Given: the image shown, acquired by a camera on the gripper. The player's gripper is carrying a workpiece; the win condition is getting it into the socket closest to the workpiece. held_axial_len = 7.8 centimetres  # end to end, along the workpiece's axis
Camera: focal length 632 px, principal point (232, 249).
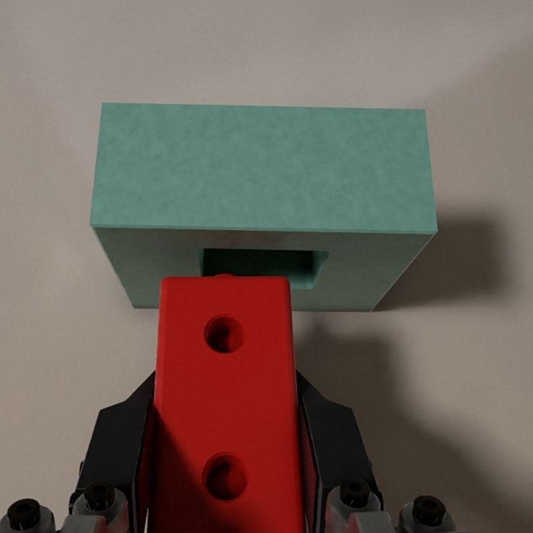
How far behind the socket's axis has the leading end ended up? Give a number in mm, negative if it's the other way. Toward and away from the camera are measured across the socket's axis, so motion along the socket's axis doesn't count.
-3

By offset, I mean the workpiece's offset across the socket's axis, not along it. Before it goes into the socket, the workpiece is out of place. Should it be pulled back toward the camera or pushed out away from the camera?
Pushed out

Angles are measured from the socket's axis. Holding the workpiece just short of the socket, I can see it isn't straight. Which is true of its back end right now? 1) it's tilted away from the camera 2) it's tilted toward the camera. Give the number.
2

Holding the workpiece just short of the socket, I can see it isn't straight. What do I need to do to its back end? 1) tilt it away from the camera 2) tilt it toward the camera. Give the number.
1
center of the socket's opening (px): (260, 270)
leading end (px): (225, 277)
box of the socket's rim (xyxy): [197, 248, 330, 289]
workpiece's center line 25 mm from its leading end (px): (225, 356)
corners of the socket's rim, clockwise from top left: (197, 248), (330, 250), (313, 289), (202, 287)
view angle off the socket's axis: 71 deg
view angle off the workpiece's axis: 61 deg
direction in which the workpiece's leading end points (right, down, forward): [-0.01, -0.85, 0.52]
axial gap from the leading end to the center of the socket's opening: 4 mm
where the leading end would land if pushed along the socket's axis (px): (225, 266)
